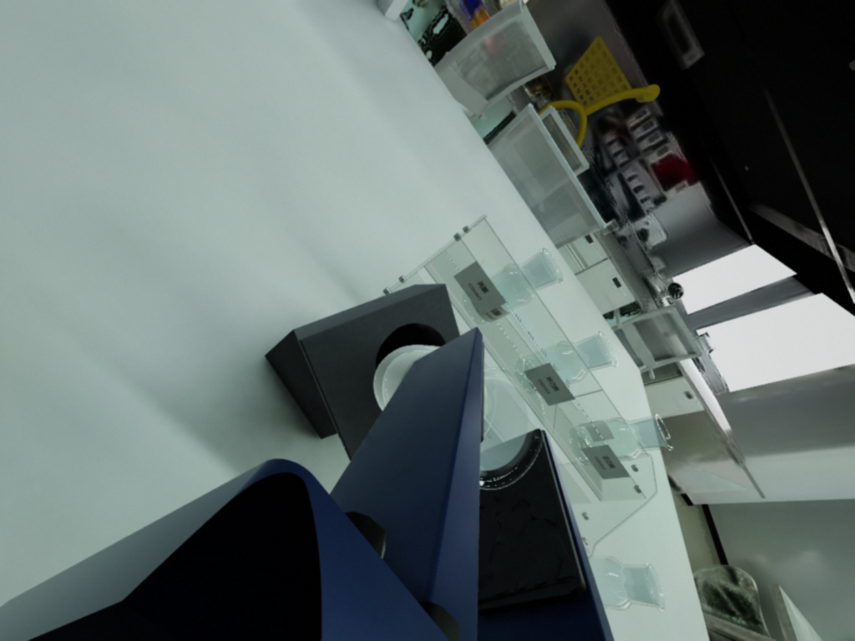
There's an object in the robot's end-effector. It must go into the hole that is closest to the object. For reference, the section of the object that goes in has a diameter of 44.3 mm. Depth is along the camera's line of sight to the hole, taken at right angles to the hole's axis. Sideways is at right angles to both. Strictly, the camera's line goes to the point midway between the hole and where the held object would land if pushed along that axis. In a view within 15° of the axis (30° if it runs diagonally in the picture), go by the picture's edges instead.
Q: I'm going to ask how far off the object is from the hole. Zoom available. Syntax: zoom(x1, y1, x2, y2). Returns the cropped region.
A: zoom(310, 280, 620, 590)
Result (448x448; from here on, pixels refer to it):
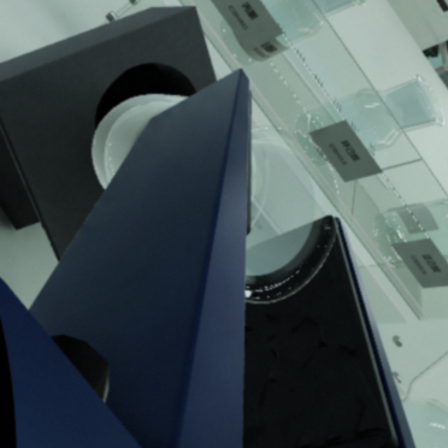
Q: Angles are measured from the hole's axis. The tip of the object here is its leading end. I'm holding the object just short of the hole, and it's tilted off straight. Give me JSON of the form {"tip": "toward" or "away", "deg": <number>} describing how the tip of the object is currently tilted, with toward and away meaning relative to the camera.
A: {"tip": "away", "deg": 11}
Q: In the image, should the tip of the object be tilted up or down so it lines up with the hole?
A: up
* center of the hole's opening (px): [150, 120]
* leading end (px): [146, 149]
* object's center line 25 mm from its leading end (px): [167, 160]
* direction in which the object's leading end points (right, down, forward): [-0.33, 0.05, 0.94]
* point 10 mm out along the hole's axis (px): [161, 126]
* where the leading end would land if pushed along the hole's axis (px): [141, 145]
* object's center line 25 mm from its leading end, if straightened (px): [176, 169]
